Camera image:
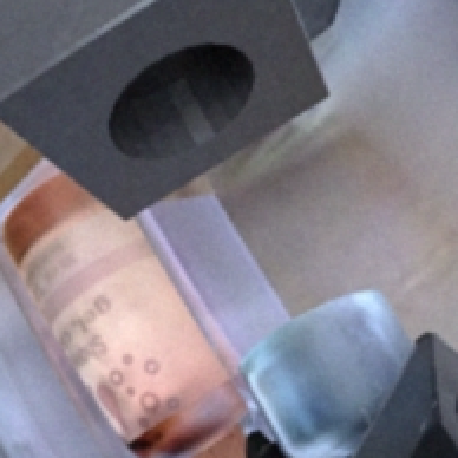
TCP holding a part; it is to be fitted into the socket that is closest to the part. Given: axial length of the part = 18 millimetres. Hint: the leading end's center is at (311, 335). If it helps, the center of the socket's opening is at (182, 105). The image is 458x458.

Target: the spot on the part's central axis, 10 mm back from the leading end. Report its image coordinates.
(357, 416)
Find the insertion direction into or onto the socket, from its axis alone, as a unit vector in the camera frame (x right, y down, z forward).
[-0.47, -0.75, 0.46]
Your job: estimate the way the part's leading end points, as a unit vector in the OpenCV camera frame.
[-0.46, -0.75, 0.48]
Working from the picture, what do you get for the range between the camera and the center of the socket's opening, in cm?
8.5 cm
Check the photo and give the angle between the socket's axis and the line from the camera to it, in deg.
53 degrees
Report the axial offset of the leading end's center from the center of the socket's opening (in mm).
30.5 mm
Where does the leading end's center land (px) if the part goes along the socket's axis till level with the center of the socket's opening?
(194, 124)
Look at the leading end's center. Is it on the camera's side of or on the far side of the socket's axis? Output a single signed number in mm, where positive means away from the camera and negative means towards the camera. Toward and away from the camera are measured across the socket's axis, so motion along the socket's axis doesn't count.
4.7
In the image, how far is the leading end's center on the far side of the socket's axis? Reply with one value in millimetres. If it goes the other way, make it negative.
4.7
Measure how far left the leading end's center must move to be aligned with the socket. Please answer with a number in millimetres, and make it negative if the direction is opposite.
0.2
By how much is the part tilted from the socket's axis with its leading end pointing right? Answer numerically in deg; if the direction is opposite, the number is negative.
1
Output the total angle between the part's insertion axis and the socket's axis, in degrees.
1 degree
